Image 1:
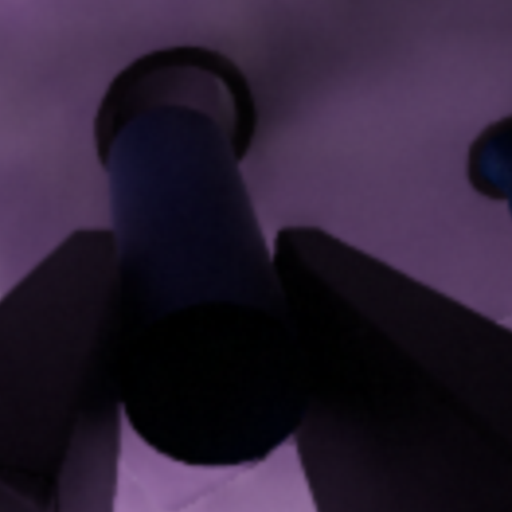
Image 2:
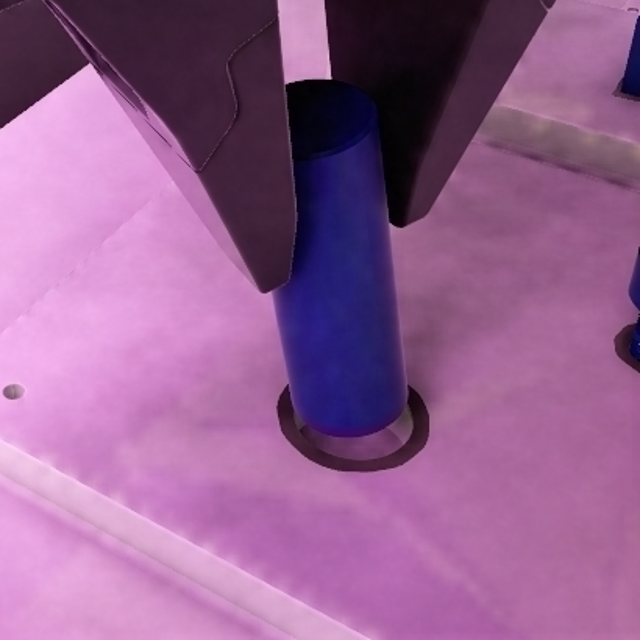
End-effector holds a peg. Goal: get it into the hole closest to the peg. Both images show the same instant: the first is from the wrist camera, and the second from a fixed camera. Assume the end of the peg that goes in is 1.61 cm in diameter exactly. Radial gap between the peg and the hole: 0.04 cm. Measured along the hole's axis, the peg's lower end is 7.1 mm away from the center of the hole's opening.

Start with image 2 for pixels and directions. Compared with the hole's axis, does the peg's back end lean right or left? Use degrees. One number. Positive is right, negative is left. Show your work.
Leading end at [349, 395]
30 mm back along its center line: [326, 237]
If it were straight, that would be at [365, 227]
The difference has a component of 37.6 px left
At about 8.05 px/mm, that's 37.6 / 8.05 = 4.7 mm
Its back end leans asin(4.7 / 30) = 9° that way, so its leading end points right
=> -9
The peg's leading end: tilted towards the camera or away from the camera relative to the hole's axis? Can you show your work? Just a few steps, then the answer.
If it were straight, the peg would be seen about 46° from end-on
It's seen about 42° from end-on
Its back end leans 46 - 42 = 4° towards the camera, so its leading end points away from the camera
=> Away
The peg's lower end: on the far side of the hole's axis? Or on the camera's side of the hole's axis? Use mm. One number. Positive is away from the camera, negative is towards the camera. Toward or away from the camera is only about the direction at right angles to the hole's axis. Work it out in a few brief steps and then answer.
Image 2: leading end at [349, 395], hole at [352, 415]
Image 1: leading end at [170, 163], hole at [175, 126]
Let g be the gap along the axis, d the offset away from image 2's camera, and s the offset to the right in image 2
s ≈ -0.8 mm
In image 2 it looks 2.7 mm out along the axis: 0.7 g + 0.71 d = 2.7
In image 1 it looks -3.3 mm across the axis (right is positive): 0.94 d + 0.35 s = -3.3
Solving: g = 7.1 mm, d = -3.2 mm
=> -3.2
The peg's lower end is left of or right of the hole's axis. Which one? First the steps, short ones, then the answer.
Leading end at [349, 395], hole at [352, 415]
Gap along the axis ≈ 7.1 mm
Pushed straight in, it lands at [346, 431]
Its miss has a component of 5.4 px left
Scale that way ≈ 7.1 px/mm
Offset = 5.4 / 7.1 = 0.8 mm
=> Left
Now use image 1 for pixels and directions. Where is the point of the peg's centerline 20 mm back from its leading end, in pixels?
[185, 234]
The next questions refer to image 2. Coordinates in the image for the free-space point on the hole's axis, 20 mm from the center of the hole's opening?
[363, 312]
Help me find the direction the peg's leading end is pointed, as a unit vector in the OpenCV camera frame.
[0.24, 0.77, 0.59]
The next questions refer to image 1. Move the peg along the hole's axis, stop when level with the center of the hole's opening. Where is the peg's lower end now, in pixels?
[156, 142]
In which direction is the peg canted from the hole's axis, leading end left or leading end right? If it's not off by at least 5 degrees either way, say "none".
Right
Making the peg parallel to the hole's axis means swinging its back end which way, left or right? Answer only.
Right
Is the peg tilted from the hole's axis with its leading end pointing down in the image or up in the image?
Down
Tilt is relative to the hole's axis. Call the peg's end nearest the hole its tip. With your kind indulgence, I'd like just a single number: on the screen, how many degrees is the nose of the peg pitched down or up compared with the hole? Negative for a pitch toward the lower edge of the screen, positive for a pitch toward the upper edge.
-2°
